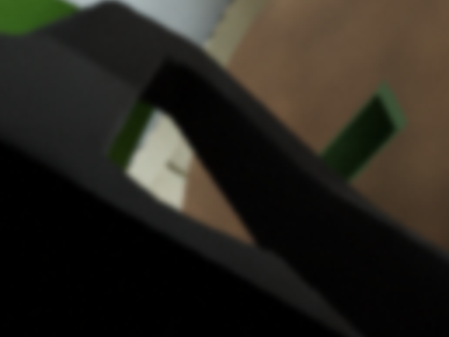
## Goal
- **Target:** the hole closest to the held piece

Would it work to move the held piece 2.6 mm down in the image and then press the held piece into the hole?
Not yet. That move goes the wrong way. Swing the held piece's tail end 7° down in the image, pivoting on its leading end. Roll it 31° clockwise, as seen from its tail end. Shift the held piece 2.6 mm up in the image. Then guide it straight in.
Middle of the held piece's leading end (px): (132,143)
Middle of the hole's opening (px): (325,175)
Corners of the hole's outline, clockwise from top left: (377,92), (397,129), (275,249), (264,213)
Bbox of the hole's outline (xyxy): [264, 92, 397, 249]
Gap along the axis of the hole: 32.0 mm
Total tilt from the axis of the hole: 7°
